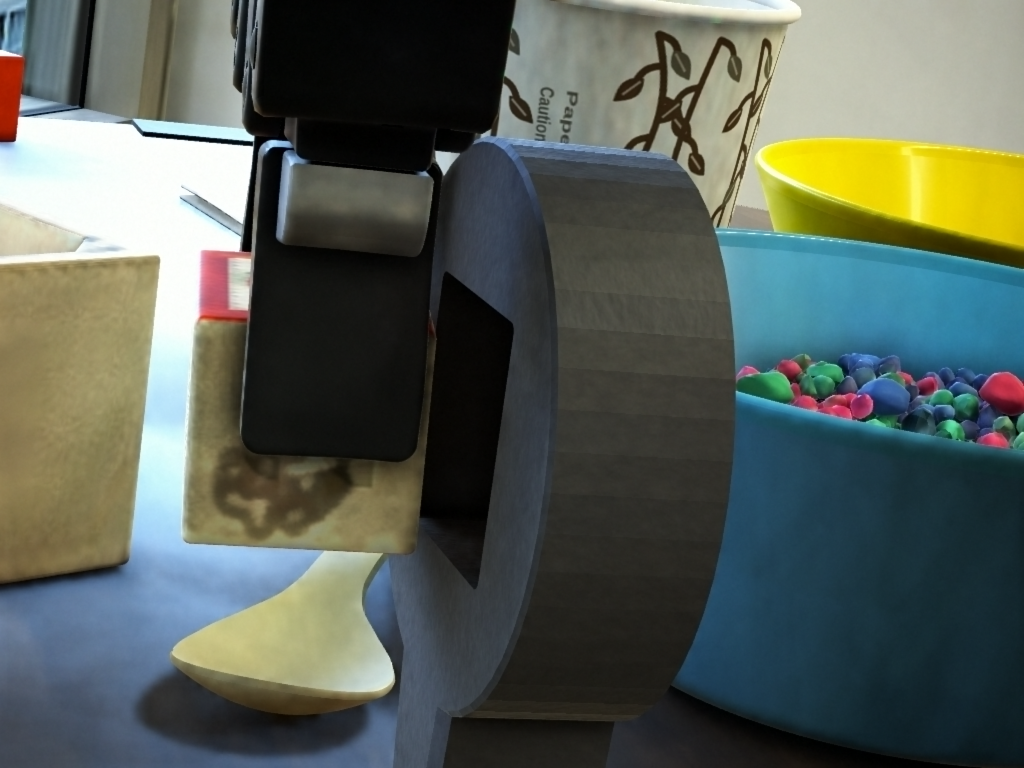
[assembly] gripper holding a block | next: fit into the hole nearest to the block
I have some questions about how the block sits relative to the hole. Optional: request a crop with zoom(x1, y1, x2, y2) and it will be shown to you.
zoom(50, 110, 620, 680)
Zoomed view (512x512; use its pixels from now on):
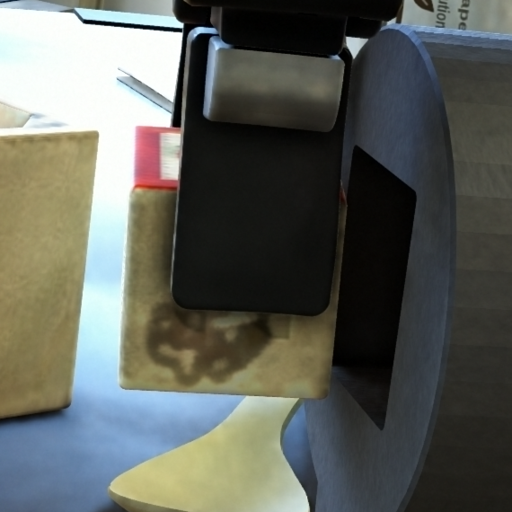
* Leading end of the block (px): (330, 265)
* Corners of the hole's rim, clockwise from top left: (354, 139), (417, 193), (383, 437), (324, 362)
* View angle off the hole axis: 74°
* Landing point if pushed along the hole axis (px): (360, 267)
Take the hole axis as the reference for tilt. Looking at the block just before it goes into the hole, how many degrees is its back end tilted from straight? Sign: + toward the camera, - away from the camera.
-10°
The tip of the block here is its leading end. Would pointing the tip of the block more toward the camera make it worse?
Yes
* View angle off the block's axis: 84°
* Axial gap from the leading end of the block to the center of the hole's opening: 4 mm
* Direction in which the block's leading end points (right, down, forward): [0.99, 0.06, 0.13]
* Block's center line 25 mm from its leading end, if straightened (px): (160, 254)
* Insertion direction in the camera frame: [0.95, 0.06, 0.30]
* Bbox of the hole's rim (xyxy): [324, 139, 417, 437]
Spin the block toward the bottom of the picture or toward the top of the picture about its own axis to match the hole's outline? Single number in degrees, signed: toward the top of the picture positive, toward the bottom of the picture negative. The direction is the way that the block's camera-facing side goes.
+7
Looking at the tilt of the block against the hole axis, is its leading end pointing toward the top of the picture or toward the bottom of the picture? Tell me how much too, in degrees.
0°
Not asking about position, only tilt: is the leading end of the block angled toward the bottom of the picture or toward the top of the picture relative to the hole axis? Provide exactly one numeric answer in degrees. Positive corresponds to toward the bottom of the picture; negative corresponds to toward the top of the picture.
0
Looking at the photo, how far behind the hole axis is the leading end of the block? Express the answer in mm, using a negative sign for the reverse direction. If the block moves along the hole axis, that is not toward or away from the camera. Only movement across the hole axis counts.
+5
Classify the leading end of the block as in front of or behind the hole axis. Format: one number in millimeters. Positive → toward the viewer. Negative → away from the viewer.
-5
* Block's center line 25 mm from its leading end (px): (156, 256)
